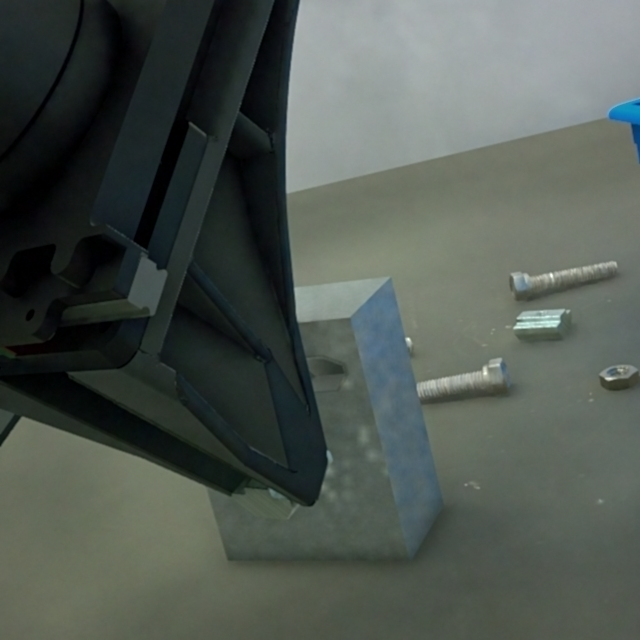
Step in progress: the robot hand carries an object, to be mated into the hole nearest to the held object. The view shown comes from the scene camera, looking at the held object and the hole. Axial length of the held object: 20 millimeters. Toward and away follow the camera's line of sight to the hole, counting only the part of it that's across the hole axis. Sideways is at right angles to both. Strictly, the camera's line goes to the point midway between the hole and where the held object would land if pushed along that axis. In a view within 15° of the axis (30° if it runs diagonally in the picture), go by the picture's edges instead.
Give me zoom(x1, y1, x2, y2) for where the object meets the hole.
zoom(210, 290, 460, 540)
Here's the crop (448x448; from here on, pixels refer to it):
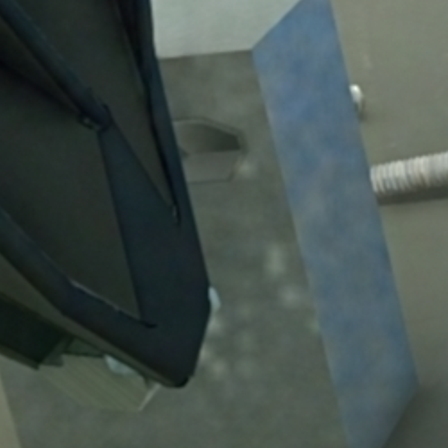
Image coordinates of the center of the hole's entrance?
(186, 151)
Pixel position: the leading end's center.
(168, 296)
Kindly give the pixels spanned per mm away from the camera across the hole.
5.3
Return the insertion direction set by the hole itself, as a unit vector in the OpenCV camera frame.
[0.38, -0.36, 0.85]
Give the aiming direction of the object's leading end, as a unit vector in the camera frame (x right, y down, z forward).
[0.51, -0.53, 0.68]
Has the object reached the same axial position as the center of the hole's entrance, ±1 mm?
no
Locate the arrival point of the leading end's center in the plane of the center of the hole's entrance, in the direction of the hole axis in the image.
(257, 192)
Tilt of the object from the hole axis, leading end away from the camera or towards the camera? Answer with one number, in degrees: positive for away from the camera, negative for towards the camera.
-16
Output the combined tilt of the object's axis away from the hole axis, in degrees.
16 deg
